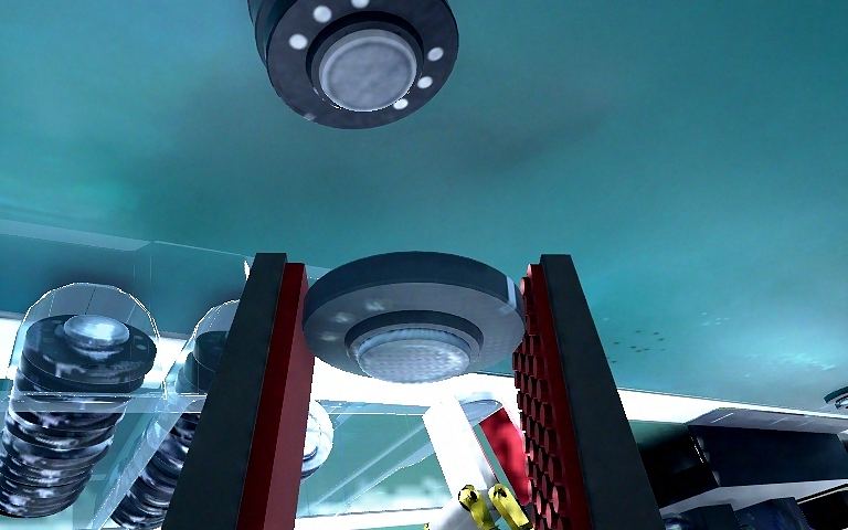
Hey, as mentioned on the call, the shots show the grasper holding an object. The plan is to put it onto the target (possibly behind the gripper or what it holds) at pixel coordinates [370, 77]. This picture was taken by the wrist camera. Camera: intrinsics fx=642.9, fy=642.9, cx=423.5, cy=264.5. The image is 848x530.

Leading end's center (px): [413, 310]
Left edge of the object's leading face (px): [306, 318]
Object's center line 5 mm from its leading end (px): [414, 337]
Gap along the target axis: 42 mm
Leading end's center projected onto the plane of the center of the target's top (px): [368, 128]
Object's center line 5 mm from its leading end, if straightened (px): [420, 337]

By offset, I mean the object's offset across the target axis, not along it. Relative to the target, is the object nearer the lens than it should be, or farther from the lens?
Farther

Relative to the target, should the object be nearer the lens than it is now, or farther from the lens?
Nearer

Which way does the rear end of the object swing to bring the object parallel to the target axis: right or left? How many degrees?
11° right

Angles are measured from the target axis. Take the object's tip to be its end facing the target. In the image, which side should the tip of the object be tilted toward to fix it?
Left

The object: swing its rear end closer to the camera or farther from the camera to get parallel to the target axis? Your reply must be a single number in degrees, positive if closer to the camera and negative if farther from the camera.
-2

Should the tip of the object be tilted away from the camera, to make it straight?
No
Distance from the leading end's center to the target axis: 13 mm
